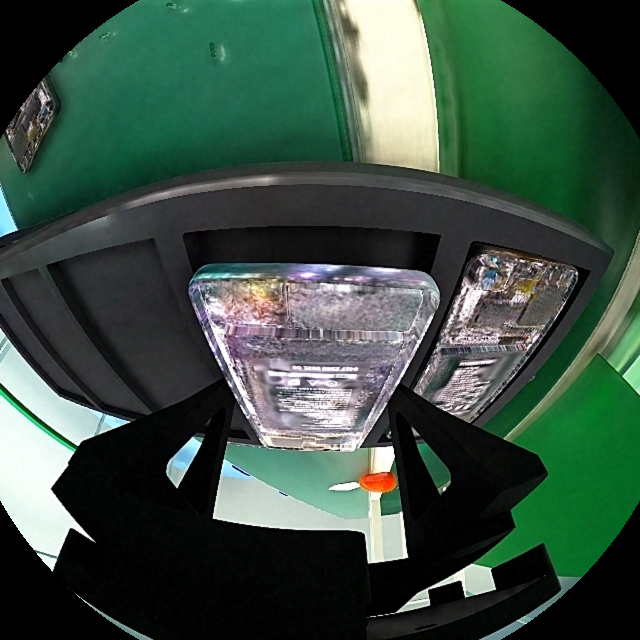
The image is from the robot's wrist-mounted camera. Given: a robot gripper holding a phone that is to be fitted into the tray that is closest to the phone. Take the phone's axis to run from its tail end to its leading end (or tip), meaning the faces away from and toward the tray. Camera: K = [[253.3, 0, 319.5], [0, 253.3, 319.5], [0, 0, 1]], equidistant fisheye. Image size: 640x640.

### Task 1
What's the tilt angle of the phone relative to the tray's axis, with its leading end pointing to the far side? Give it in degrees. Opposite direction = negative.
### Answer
-3
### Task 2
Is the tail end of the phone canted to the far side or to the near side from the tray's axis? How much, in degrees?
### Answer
3° to the far side
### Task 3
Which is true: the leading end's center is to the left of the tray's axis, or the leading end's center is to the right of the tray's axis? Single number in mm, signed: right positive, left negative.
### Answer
0.2
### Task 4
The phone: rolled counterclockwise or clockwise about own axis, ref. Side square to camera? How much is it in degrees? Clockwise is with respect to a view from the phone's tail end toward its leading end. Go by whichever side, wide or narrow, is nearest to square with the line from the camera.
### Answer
0°
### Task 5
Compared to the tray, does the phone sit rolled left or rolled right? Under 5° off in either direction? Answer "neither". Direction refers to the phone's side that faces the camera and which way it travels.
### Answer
neither
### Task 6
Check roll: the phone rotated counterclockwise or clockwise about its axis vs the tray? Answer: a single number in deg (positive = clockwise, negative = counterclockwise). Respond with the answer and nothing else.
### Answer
1
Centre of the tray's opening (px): (311, 388)
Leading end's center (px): (311, 399)
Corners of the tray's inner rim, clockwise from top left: (182, 231), (439, 232), (363, 442), (263, 440)
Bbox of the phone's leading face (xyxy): [190, 262, 440, 442]
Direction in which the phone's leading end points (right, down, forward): [0.01, -0.72, 0.69]
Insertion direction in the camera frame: [0.01, -0.68, 0.74]
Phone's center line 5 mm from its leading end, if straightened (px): (311, 407)
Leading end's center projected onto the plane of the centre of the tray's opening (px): (311, 388)
